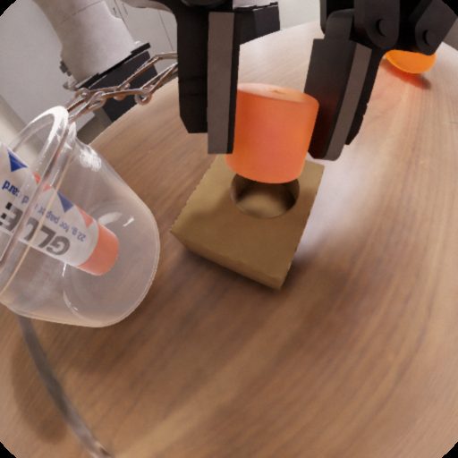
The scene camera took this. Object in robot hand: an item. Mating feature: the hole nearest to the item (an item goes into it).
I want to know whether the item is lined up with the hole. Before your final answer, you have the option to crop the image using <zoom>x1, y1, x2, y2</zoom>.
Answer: <zoom>160, 40, 370, 250</zoom>
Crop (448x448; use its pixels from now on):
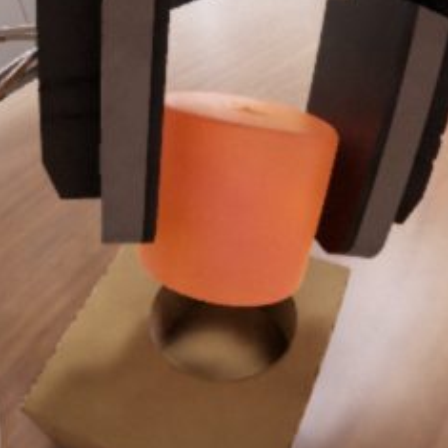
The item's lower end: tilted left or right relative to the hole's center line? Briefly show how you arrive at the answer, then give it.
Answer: Lower end at [220, 258]
20 mm back along its center line: [240, 139]
If it were straight, that would be at [212, 157]
The difference has a component of 30.4 px right
At about 7.34 px/mm, that's 30.4 / 7.34 = 4.1 mm
Its back end leans asin(4.1 / 20) = 12° that way, so its lower end points left
Answer: left
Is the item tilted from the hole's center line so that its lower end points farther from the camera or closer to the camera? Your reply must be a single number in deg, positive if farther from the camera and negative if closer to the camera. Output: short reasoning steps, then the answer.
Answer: If it were straight, the item would be seen about 43° from end-on
It's seen about 62° from end-on
Its back end leans 62 - 43 = 19° farther from the camera, so its lower end points closer to the camera
Answer: -19
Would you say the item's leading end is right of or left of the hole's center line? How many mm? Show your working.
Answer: Lower end at [220, 258], hole at [223, 313]
Gap along the axis ≈ 15.1 mm
Pushed straight in, it lands at [223, 312]
Its miss has a component of 0.9 px right
Scale that way ≈ 5.28 px/mm
Offset = 0.9 / 5.28 = 0.2 mm
Answer: 0.2 mm right
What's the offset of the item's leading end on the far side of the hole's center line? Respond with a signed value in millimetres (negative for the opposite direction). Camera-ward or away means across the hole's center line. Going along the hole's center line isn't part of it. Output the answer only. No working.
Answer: 0.3
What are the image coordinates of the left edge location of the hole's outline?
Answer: [149, 317]
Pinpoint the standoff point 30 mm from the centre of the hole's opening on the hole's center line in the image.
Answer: [214, 188]
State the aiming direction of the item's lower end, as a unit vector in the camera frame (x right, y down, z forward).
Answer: [-0.06, 0.67, 0.74]
